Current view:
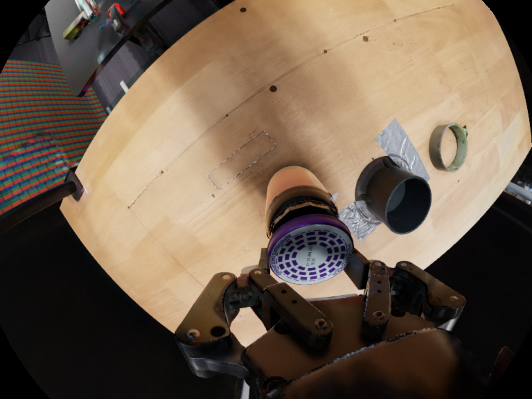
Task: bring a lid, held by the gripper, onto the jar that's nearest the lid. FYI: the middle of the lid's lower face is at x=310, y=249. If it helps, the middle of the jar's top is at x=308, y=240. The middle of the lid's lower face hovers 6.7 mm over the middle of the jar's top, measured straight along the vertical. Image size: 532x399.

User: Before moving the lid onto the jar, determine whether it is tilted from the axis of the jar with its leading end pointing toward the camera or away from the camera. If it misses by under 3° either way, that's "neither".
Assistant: toward
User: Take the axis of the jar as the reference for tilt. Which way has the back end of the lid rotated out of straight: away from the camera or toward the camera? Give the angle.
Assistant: Away from the camera, 8°
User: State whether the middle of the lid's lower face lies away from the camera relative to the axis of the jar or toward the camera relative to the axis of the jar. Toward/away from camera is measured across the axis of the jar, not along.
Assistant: away
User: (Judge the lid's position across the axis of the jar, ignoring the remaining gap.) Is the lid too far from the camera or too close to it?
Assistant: Too far from the camera, by 4.4 mm.
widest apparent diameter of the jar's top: 75 px
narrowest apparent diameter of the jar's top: 62 px
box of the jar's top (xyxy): [270, 205, 343, 269]
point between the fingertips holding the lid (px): x=306, y=255
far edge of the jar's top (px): x=315, y=268
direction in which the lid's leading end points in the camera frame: [0.01, -0.47, 0.88]
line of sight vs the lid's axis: 44°
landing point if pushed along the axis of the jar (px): x=309, y=245
